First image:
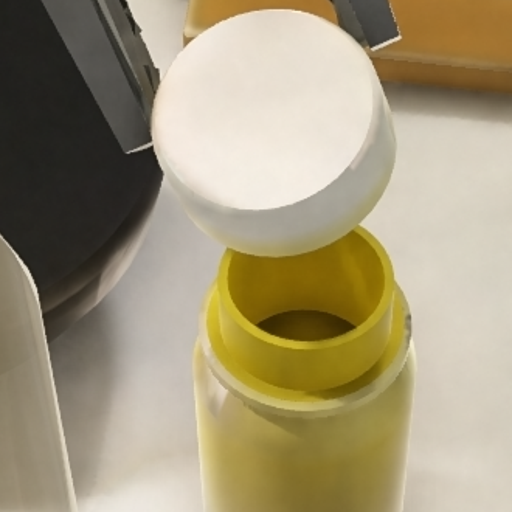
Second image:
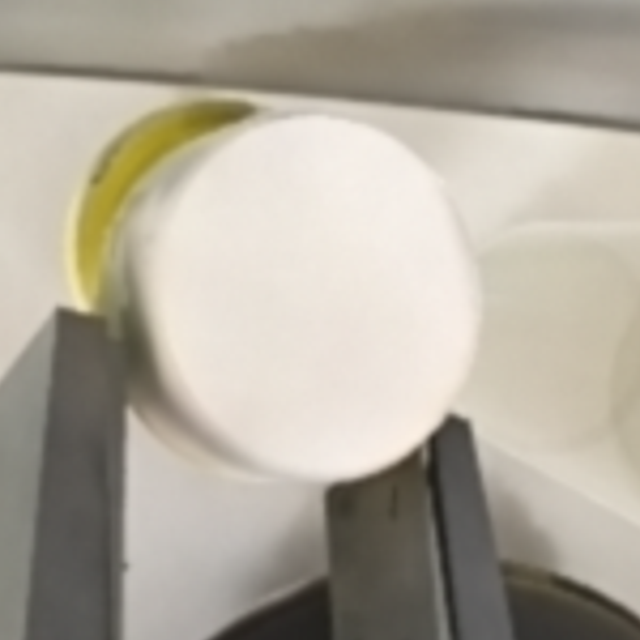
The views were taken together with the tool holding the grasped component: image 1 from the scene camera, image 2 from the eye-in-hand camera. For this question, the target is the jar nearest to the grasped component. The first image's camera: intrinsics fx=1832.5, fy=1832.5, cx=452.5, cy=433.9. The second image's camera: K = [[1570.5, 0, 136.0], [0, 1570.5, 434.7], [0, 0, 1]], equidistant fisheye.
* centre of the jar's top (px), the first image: (306, 277)
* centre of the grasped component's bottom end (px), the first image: (285, 155)
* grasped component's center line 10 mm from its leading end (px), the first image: (269, 121)
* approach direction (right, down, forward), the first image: [-0.07, 0.55, 0.83]
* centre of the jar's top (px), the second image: (231, 247)
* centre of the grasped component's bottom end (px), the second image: (259, 304)
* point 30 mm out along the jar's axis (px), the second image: (261, 251)
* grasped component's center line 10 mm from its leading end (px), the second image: (307, 295)
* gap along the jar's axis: 22.3 mm
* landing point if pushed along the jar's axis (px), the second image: (237, 294)
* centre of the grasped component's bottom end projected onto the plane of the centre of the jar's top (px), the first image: (285, 257)
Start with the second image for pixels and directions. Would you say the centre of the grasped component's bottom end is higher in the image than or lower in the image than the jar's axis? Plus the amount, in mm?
4.9 mm lower
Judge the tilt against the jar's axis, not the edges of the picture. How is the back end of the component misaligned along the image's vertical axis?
Tilted up
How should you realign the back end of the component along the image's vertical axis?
Tilt it down
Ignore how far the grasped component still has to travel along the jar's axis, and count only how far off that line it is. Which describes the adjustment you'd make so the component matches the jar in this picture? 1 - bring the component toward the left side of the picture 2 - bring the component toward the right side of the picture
1
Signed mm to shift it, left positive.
0.7 mm
